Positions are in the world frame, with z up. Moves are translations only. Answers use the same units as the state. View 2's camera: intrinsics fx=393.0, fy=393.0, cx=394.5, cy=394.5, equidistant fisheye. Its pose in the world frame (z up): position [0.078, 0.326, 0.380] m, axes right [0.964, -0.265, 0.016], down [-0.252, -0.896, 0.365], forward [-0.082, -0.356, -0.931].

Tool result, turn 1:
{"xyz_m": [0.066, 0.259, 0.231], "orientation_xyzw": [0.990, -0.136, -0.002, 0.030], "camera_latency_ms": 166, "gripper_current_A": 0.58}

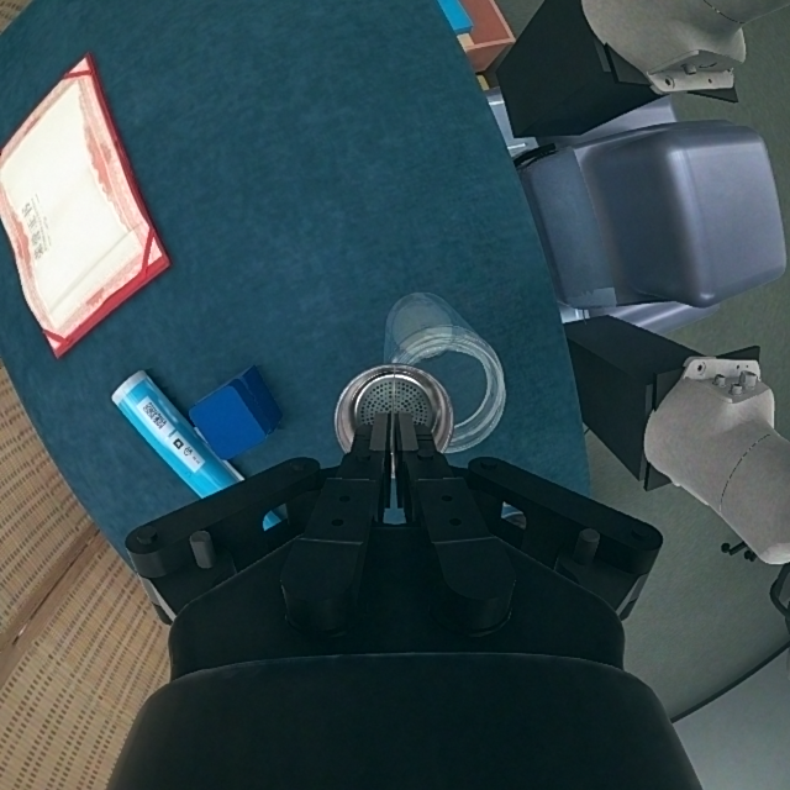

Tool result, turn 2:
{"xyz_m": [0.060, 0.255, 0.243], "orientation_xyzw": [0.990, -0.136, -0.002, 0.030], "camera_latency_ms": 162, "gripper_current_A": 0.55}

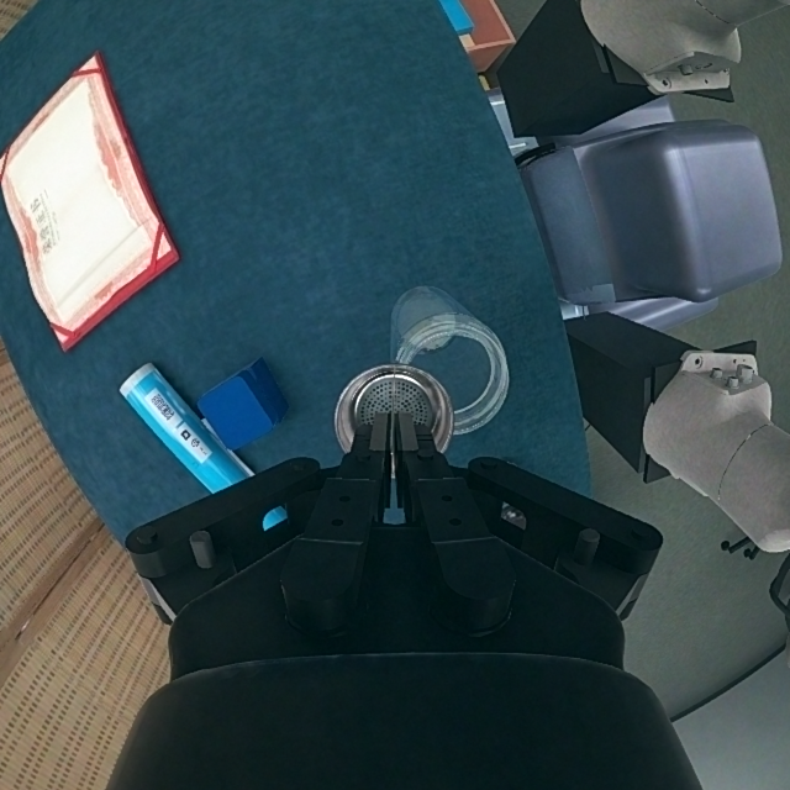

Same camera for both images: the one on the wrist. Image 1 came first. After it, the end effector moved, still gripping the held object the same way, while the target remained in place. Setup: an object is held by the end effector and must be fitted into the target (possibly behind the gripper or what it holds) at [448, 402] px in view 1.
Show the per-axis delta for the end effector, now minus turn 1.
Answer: [-0.006, -0.004, 0.012]

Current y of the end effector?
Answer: 0.255 m
